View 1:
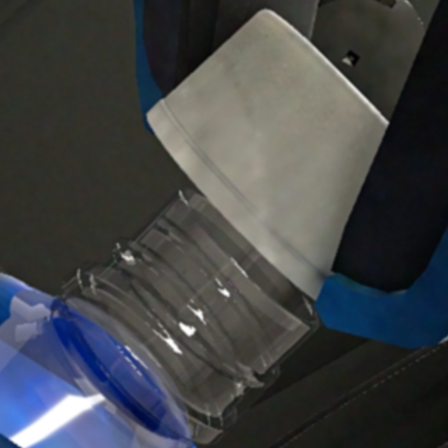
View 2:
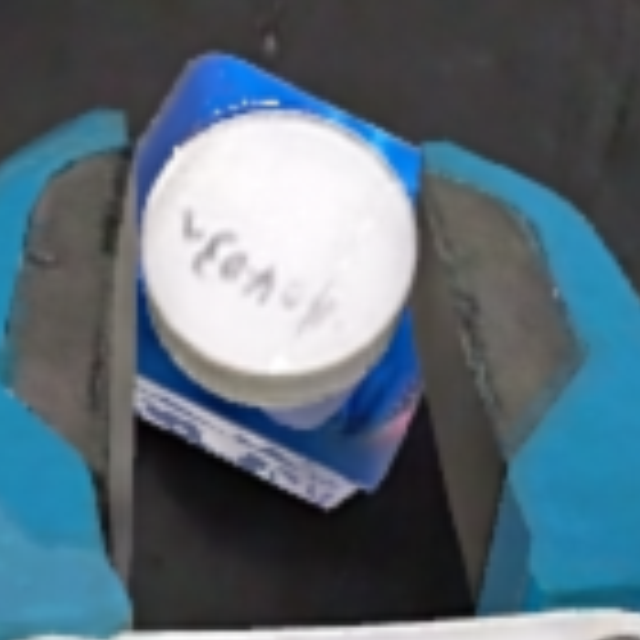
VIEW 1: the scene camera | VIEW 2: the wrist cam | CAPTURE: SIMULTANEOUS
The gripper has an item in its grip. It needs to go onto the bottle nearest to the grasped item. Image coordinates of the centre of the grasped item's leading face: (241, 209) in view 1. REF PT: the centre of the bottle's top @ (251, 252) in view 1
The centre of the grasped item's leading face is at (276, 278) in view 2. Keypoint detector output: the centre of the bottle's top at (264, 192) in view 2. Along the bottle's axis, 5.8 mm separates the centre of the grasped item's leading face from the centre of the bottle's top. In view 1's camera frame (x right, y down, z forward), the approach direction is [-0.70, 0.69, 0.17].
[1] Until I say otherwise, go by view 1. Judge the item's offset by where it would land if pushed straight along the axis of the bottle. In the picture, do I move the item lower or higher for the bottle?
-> Move it lower in the picture.
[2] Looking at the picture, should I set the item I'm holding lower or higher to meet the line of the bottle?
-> lower
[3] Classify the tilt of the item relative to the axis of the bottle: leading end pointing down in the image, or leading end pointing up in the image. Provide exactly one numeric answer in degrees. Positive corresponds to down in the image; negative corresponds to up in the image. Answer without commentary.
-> 0
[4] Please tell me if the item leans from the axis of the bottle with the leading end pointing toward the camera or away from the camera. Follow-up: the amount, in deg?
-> toward, 1°
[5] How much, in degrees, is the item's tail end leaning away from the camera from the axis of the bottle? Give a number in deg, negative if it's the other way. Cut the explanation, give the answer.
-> +1
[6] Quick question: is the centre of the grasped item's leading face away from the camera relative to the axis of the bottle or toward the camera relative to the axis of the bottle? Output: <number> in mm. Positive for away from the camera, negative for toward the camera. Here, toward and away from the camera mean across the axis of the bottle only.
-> -14
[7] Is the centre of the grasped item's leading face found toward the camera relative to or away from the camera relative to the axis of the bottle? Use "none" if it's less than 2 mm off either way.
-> toward
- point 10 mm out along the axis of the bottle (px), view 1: (293, 212)
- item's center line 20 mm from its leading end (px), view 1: (337, 117)
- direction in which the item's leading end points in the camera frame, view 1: [-0.71, 0.69, 0.15]
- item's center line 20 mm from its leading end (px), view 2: (277, 246)
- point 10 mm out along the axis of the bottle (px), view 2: (265, 175)
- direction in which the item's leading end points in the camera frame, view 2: [-0.04, 0.42, 0.90]
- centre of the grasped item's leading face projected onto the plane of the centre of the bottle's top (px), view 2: (276, 285)
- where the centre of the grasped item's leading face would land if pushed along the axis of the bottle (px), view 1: (214, 235)
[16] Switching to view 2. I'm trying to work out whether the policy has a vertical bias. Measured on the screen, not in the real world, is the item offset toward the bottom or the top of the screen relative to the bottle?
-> Bottom
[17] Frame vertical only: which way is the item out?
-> Toward the bottom
